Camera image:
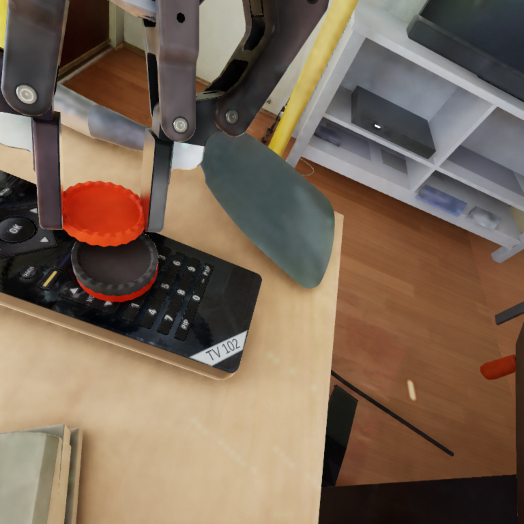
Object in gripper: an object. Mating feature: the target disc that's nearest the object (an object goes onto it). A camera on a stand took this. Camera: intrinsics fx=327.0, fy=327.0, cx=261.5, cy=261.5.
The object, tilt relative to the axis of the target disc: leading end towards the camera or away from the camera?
Towards
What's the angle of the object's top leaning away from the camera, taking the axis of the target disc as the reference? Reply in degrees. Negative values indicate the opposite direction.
+5
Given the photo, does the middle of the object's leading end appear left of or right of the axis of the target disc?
Left
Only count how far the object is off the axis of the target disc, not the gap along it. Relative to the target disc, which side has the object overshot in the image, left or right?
Left
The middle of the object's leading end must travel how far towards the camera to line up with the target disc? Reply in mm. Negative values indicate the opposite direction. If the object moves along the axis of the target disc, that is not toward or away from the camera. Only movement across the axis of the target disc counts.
+15.1
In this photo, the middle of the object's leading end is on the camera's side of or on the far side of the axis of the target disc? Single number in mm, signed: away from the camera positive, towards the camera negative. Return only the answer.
+15.1
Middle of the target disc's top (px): (116, 254)
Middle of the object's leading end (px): (104, 217)
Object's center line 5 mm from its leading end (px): (104, 209)
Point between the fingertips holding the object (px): (104, 221)
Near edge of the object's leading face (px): (104, 247)
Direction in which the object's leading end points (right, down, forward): [-0.38, 0.62, 0.68]
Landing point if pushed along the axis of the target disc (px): (104, 225)
